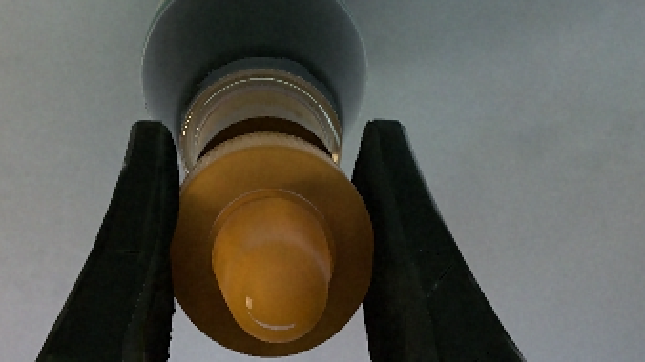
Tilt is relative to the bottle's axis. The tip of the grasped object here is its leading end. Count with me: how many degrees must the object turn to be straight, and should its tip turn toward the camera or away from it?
16 degrees, toward the camera.

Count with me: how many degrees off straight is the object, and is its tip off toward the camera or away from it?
16 degrees, away from the camera.

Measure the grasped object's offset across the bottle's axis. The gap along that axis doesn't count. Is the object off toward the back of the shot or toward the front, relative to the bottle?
Toward the back

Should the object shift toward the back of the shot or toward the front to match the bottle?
Toward the front

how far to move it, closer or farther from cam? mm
closer, 3 mm
